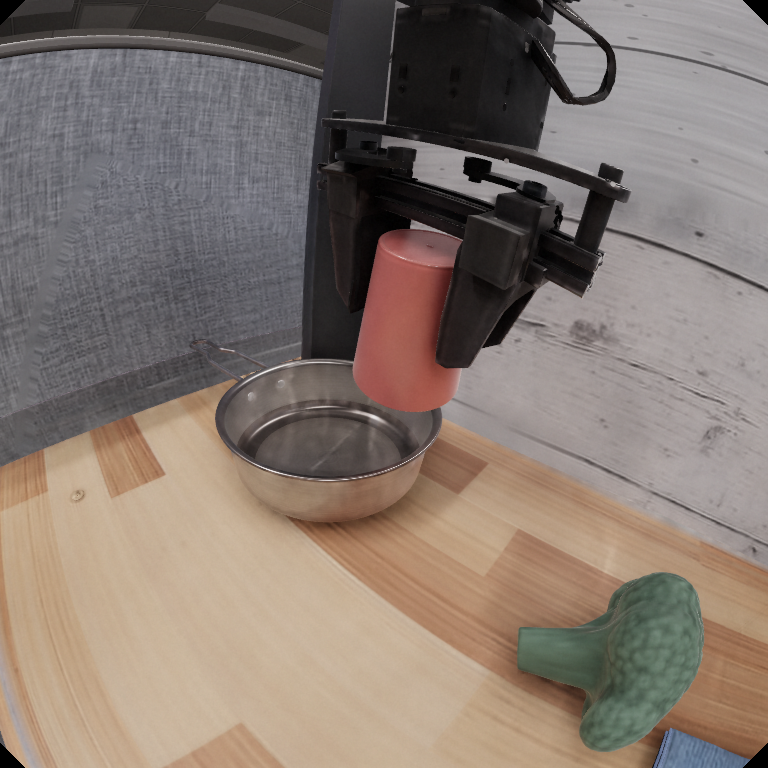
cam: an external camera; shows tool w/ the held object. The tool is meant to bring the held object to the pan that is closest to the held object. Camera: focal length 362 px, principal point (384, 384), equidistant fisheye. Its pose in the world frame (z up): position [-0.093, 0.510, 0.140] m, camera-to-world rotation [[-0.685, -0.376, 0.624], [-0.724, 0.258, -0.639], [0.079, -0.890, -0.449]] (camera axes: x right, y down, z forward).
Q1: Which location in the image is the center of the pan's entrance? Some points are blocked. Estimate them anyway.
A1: (328, 405)

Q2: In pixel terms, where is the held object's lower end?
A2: (406, 373)

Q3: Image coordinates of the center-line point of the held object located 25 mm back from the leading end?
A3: (416, 319)

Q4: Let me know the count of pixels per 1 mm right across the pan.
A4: 2.3

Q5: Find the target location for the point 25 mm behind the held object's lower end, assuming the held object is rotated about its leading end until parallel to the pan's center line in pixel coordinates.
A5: (413, 311)

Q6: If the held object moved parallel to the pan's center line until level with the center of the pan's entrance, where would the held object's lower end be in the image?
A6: (401, 415)

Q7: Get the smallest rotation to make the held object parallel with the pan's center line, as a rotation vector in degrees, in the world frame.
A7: [10, 13, 0]

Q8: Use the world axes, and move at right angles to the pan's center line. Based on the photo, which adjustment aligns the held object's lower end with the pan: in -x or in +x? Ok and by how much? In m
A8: 0.0243 m +x

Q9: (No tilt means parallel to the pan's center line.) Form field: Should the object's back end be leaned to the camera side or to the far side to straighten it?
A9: The back end should be leaned 16° to the far side.

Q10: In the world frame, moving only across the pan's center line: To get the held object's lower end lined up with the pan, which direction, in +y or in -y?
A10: +y

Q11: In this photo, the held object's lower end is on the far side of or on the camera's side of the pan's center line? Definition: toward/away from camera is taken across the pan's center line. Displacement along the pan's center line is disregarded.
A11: Camera's side

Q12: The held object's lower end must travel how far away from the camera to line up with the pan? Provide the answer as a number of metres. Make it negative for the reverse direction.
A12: 0.0045

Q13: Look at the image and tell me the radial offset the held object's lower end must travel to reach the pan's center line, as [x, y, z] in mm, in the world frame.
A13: [24.3, 19.8, 0.0]
